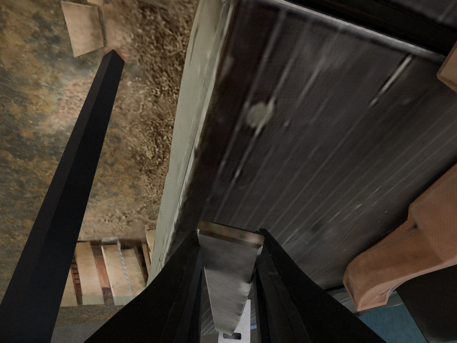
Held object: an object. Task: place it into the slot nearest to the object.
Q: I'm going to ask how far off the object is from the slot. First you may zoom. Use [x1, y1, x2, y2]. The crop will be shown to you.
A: [160, 243, 260, 343]
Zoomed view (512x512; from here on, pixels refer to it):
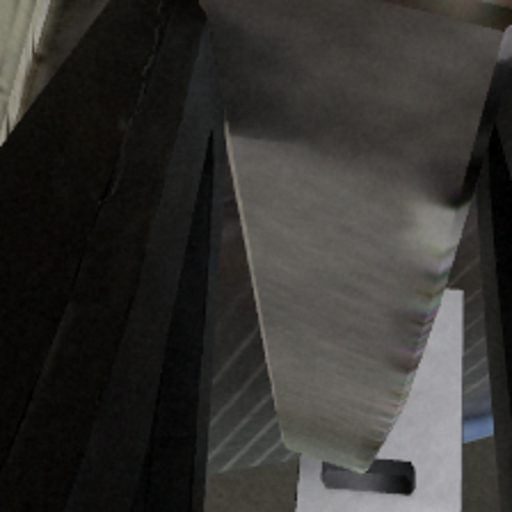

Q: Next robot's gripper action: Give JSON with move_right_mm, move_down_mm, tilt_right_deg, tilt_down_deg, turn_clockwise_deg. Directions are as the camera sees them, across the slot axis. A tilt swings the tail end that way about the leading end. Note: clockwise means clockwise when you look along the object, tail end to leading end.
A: {"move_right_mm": 9.9, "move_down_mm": 4.7, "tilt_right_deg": -1, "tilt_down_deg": -4, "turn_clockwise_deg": -11}
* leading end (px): (326, 449)
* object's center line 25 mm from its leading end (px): (326, 437)
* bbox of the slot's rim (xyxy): [321, 454, 415, 495]
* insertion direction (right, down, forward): [0.00, 0.67, 0.74]
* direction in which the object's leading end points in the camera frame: [-0.02, 0.62, 0.78]
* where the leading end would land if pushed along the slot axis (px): (326, 450)
